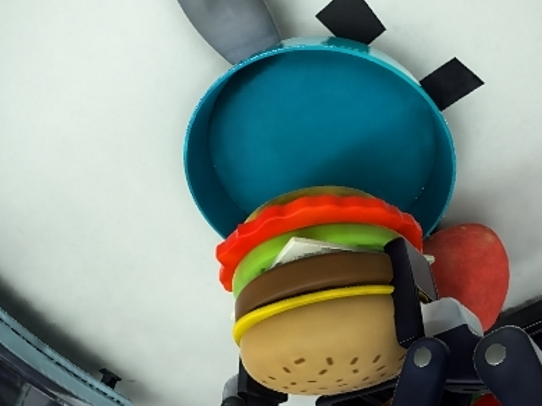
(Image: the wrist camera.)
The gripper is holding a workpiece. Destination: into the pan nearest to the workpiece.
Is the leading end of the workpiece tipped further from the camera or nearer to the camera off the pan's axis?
nearer
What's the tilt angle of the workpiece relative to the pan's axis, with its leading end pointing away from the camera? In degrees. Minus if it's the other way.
-12
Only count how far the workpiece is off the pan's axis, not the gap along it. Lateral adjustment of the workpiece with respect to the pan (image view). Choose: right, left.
Left
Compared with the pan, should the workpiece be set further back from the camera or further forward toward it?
Further forward
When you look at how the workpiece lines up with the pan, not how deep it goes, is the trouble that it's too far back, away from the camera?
Yes
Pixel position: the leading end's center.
[315, 231]
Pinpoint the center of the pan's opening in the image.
[316, 183]
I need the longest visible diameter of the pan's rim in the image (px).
265 px
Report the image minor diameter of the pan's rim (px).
223 px
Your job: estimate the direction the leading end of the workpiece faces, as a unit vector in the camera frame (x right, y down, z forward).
[-0.15, -0.75, 0.65]
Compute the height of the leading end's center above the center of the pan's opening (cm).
1.1 cm
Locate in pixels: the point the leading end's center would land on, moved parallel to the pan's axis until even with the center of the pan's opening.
[318, 213]
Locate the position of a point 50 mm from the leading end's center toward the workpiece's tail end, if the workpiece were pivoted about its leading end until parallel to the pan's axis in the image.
[303, 335]
